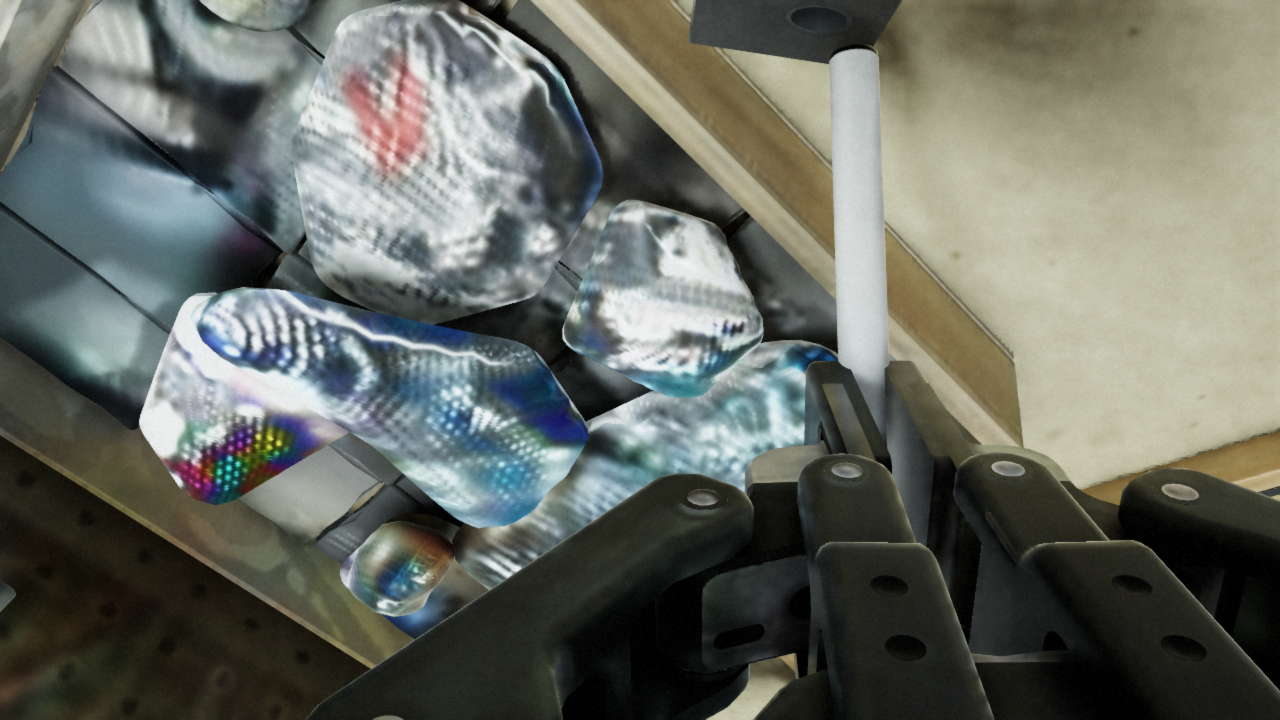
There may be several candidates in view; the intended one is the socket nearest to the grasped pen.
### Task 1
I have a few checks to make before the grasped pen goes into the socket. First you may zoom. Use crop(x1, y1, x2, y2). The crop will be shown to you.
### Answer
crop(730, 0, 1020, 290)
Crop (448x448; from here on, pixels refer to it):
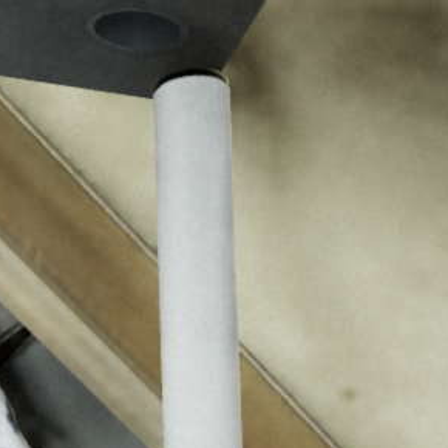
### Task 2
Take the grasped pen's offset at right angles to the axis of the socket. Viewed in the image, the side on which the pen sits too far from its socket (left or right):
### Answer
Right
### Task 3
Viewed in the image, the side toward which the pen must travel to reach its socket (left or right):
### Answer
Left
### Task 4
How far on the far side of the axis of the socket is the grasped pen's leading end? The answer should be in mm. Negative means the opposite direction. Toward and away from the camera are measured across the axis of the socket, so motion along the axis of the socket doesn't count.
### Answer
4
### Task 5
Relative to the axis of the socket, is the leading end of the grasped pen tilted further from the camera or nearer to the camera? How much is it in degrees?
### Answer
1° further
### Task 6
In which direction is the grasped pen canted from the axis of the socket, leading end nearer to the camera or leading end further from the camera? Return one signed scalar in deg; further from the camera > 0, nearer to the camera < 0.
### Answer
1
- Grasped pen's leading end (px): x=190, y=81
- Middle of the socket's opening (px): x=137, y=30
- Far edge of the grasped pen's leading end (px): x=188, y=95
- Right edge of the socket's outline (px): x=181, y=34
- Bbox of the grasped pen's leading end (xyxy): [153, 65, 229, 96]
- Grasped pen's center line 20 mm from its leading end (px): x=196, y=259
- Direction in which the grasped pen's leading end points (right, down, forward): [-0.01, -0.99, 0.10]
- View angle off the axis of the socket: 67°
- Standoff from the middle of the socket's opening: 3 mm
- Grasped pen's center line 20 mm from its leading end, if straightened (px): x=164, y=259
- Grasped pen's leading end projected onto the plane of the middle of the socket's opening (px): x=195, y=51
